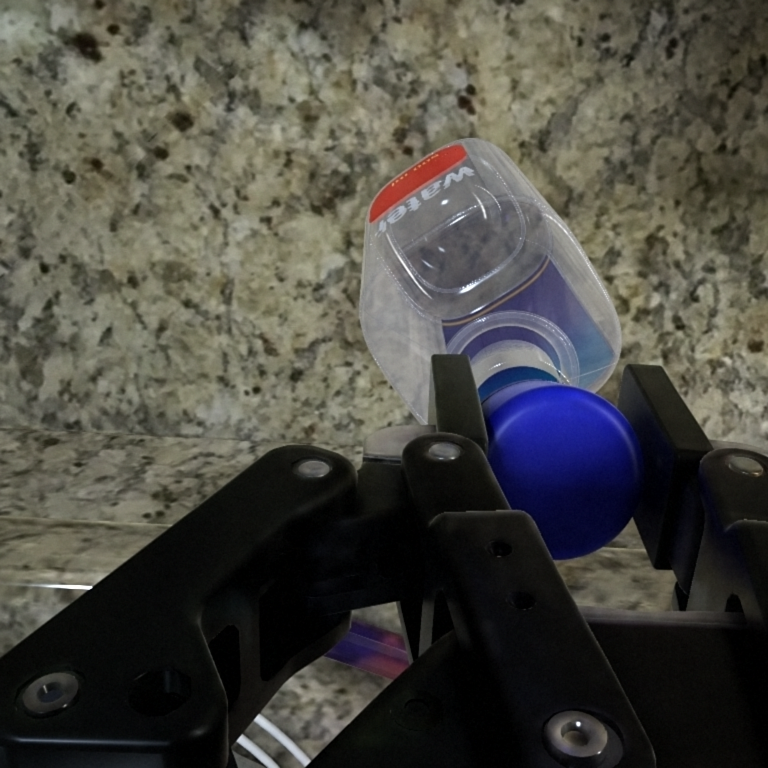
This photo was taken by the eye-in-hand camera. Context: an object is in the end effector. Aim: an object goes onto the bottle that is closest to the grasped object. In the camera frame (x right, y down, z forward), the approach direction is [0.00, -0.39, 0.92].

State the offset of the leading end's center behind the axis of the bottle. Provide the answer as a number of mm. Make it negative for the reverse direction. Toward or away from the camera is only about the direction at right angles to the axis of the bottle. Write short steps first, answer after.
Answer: Leading end at (534, 458), bottle at (519, 413)
Gap along the axis ≈ 19.8 mm
Pushed straight on, it lands at (520, 415)
Its miss has a component of 2.3 px away from the viewer
Scale that way ≈ 4.24 px/mm
Offset = 2.3 / 4.24 = 0.5 mm
So: 0.5

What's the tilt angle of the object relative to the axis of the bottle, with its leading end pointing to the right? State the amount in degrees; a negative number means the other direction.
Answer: -8

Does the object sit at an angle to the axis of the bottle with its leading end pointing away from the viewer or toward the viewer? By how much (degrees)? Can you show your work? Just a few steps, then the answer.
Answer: Leading end at (534, 458)
20 mm back along its center line: (555, 472)
If it were straight, that would be at (552, 512)
The difference has a component of 33.4 px toward the viewer
At about 5.08 px/mm, that's 33.4 / 5.08 = 6.6 mm
Its rear end leans asin(6.6 / 20) = 19° that way, so its leading end points away from the viewer
So: 19° away

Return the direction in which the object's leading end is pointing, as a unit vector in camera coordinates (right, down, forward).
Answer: [-0.01, -0.03, 1.00]
